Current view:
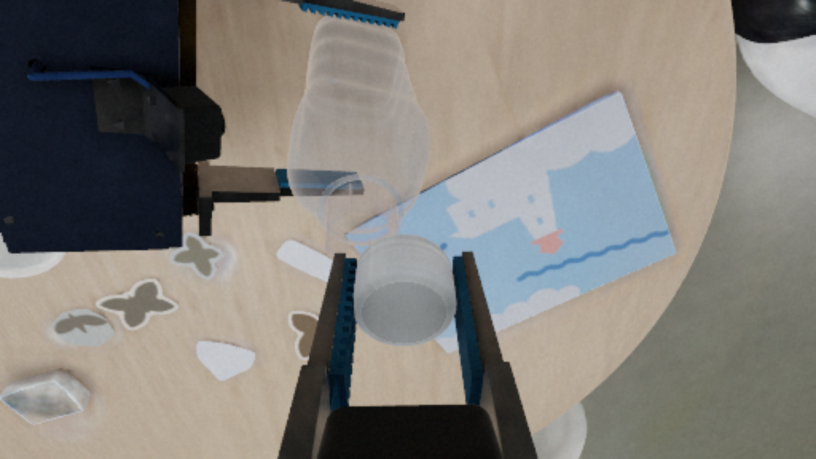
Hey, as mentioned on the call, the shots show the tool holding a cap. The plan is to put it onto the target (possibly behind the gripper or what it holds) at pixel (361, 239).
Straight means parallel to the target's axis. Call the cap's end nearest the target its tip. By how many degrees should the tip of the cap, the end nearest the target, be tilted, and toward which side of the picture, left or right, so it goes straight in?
5° to the left
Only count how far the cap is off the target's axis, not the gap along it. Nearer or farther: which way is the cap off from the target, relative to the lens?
Farther
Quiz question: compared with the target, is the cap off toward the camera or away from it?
Away from it
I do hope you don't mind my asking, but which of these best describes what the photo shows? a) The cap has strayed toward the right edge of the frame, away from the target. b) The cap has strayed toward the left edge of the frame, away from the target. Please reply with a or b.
a
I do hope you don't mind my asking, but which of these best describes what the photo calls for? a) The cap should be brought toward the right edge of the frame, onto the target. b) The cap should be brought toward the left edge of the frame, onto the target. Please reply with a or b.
b
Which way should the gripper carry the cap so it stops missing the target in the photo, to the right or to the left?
It should carry it to the left.
